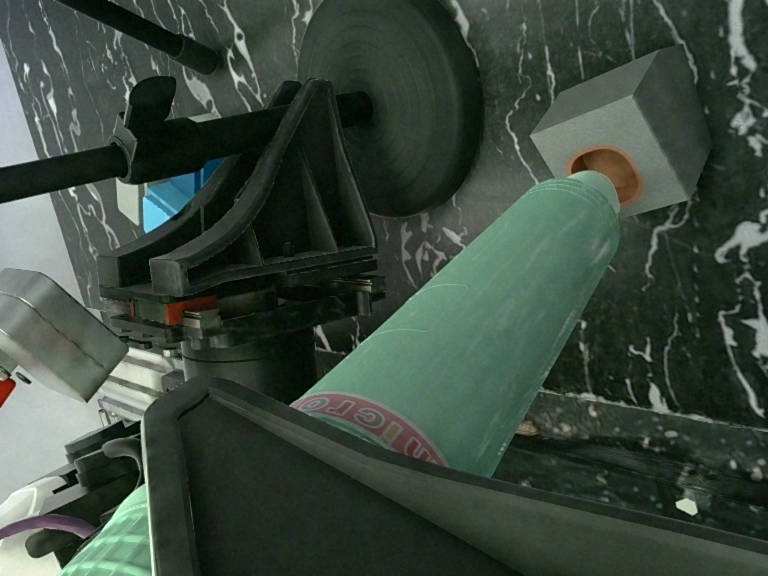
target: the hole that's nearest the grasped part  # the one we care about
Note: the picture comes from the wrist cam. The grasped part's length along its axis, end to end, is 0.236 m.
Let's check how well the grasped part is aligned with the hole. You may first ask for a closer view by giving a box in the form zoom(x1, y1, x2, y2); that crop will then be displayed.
zoom(450, 110, 760, 420)
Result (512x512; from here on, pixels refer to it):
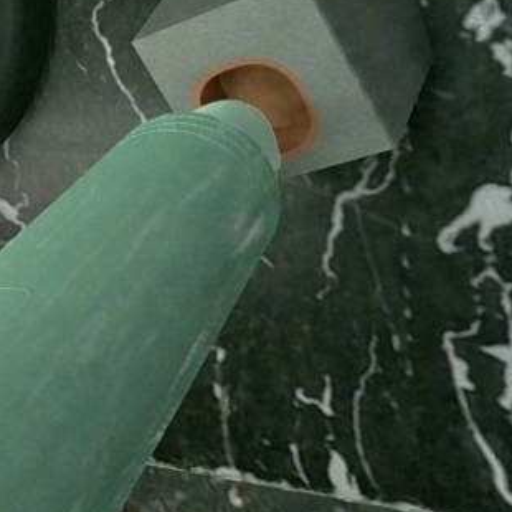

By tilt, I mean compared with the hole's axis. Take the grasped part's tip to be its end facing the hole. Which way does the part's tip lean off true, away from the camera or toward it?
Away

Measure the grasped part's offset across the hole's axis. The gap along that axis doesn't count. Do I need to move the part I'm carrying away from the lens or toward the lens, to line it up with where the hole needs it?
I need to move it away from the lens.
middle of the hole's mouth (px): (254, 112)
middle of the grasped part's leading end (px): (234, 140)
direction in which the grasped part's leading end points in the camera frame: [0.44, -0.38, 0.81]
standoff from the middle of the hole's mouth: 13.6 mm
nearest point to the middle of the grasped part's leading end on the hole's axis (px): (234, 148)
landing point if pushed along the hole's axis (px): (255, 104)
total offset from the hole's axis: 1.9 mm
